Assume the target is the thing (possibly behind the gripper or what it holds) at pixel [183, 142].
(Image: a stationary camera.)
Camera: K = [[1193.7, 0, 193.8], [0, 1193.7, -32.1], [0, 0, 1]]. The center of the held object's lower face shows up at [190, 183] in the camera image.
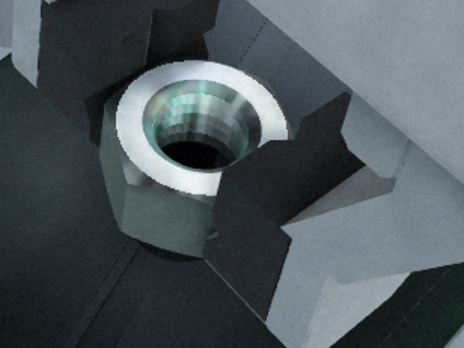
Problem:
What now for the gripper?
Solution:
Tilt the held object's back end 6° left and 5° towards the camera, pivoting on its leading end. Move the held object 7.2 mm away from the camera. Then guide it straight on.
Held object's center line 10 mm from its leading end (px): [201, 125]
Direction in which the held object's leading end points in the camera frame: [-0.12, 0.73, 0.67]
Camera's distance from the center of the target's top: 14.1 cm
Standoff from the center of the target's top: 2.7 mm
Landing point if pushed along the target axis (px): [190, 195]
